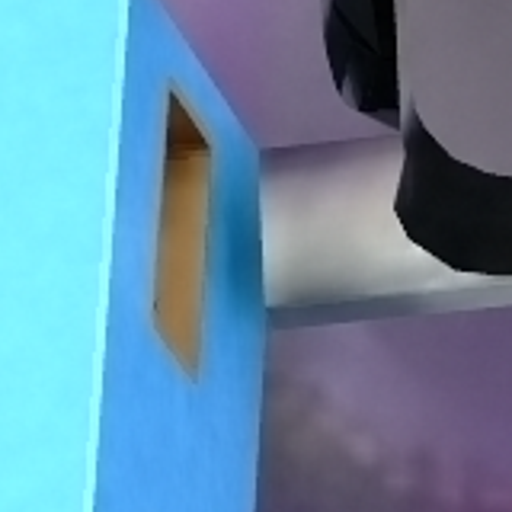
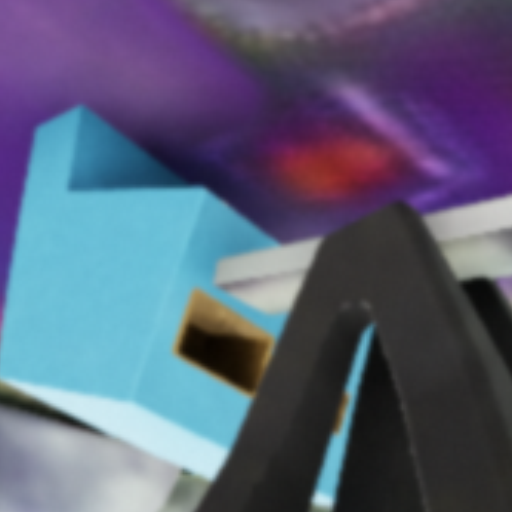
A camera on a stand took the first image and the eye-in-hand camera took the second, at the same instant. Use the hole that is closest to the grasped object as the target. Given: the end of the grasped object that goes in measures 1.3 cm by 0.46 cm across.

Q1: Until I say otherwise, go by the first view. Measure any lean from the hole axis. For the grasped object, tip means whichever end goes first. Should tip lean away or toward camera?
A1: away
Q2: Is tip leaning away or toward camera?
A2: toward
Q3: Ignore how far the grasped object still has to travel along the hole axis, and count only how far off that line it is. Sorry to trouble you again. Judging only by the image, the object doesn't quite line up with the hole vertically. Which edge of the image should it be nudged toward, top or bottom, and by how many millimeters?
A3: Top, 1 mm
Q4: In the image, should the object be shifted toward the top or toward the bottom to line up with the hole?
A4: Toward the top
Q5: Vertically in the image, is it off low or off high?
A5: Low
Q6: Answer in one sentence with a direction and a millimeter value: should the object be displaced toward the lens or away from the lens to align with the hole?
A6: It should be displaced 9 mm toward the lens.
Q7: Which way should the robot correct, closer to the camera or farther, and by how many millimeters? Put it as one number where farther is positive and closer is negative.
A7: -9 mm
